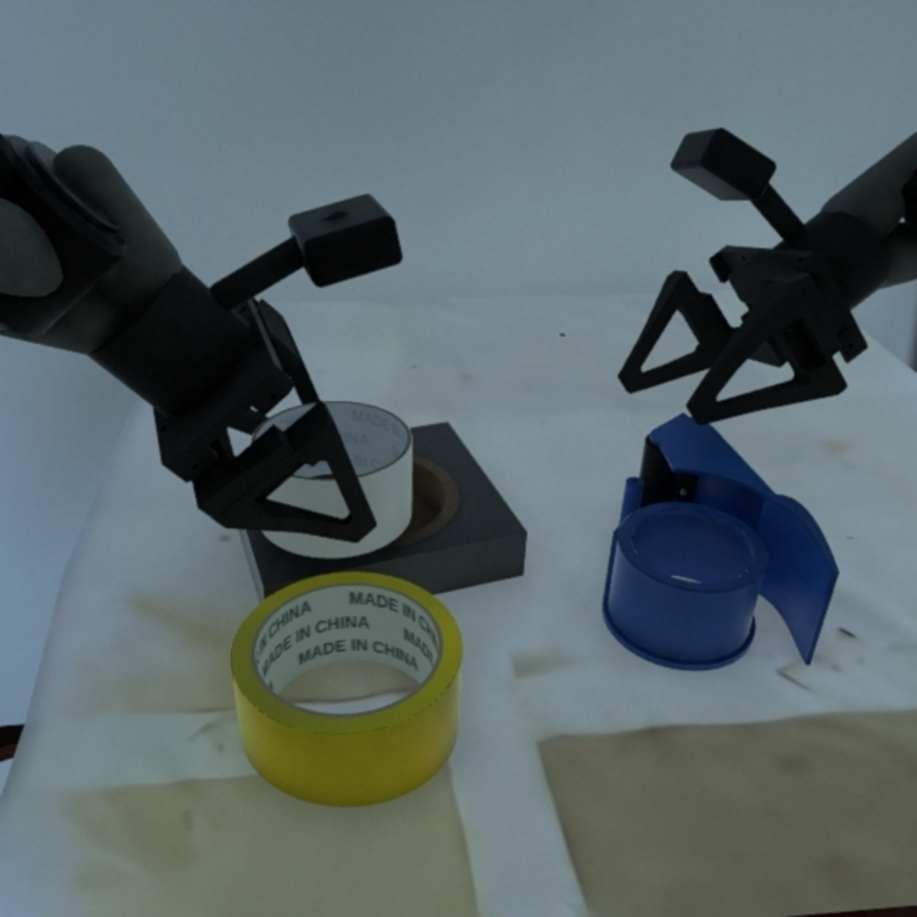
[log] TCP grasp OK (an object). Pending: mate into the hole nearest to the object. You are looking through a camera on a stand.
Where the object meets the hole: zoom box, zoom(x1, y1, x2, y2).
zoom(120, 360, 490, 730)
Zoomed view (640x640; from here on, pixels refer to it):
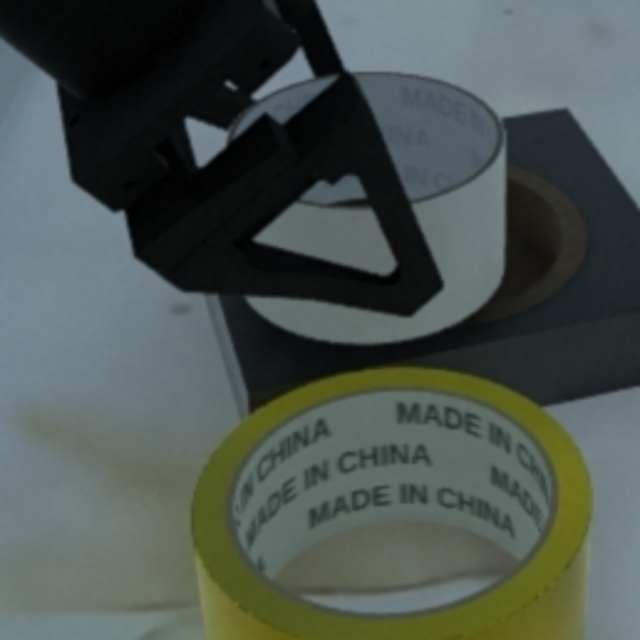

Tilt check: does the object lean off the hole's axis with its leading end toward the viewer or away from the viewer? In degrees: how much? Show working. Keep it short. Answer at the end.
If it were straight, the object would be seen about 55° from end-on
It's seen about 55° from end-on
Its back end leans 55 - 55 = 0°
Final answer: 0°

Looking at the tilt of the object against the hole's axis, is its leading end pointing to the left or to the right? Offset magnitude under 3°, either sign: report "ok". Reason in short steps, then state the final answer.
Leading end at (372, 263)
20 mm back along its center line: (369, 208)
If it were straight, that would be at (369, 209)
The difference has a component of 0.2 px to the right
At about 3.37 px/mm, that's 0.2 / 3.37 = 0.1 mm
Its back end leans asin(0.1 / 20) = 0° that way
Final answer: ok

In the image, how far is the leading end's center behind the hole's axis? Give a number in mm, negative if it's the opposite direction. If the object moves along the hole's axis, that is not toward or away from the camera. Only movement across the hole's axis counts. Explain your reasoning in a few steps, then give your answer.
Leading end at (372, 263), hole at (433, 234)
Gap along the axis ≈ 3.0 mm
Pushed straight in, it lands at (372, 271)
Its miss has a component of 34.4 px toward the viewer
Scale that way ≈ 1.84 px/mm
Offset = 34.4 / 1.84 = 18.7 mm
Final answer: -18.7
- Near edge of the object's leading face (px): (372, 344)
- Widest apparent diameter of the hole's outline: 260 px
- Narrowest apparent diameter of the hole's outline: 146 px
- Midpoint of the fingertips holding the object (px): (392, 224)
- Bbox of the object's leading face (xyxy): [238, 193, 504, 344]
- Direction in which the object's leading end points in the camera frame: [-0.03, 0.85, 0.52]
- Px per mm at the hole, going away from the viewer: 1.8
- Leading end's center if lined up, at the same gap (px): (433, 226)
